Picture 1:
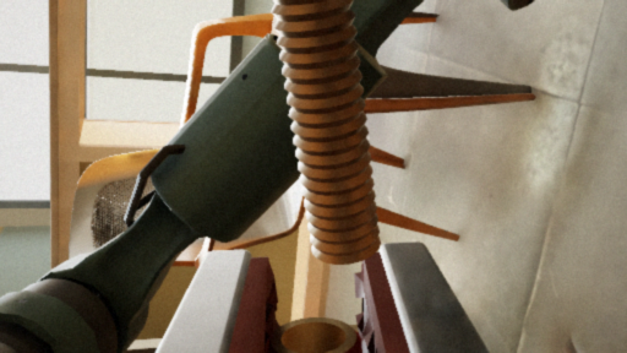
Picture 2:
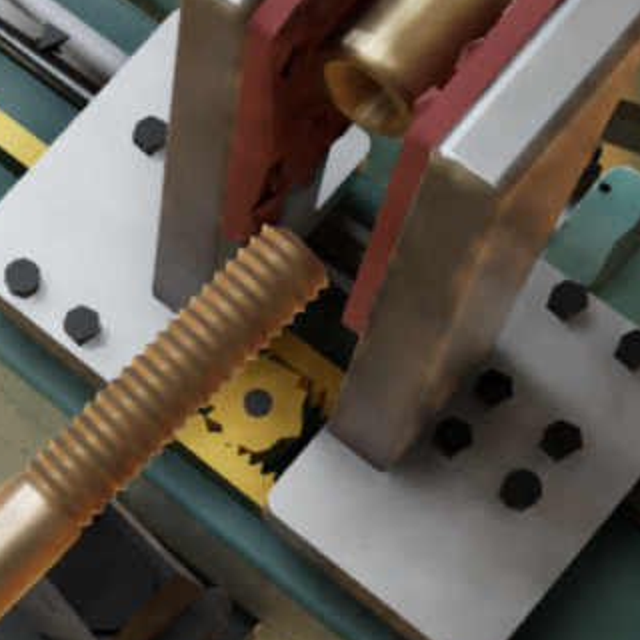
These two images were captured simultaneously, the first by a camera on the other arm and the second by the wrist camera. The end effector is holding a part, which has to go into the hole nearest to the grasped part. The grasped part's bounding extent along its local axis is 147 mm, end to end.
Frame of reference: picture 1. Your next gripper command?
Swing the part's rear end 6° right and 12° away from the camera, pivoting on its leading end. Shift the part 3.5 mm left and 3.6 mm away from the camera. Then guide it straight in.
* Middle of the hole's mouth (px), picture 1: (313, 337)
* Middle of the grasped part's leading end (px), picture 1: (347, 252)
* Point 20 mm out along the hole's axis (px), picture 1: (304, 143)
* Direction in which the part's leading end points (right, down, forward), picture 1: [0.14, 0.89, 0.43]
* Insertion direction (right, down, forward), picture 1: [0.04, 0.97, 0.24]
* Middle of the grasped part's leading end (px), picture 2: (303, 247)
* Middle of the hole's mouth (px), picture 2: (361, 94)
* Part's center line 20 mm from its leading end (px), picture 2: (106, 445)
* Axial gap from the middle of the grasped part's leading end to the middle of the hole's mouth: 10.4 mm
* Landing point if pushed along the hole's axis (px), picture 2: (394, 144)
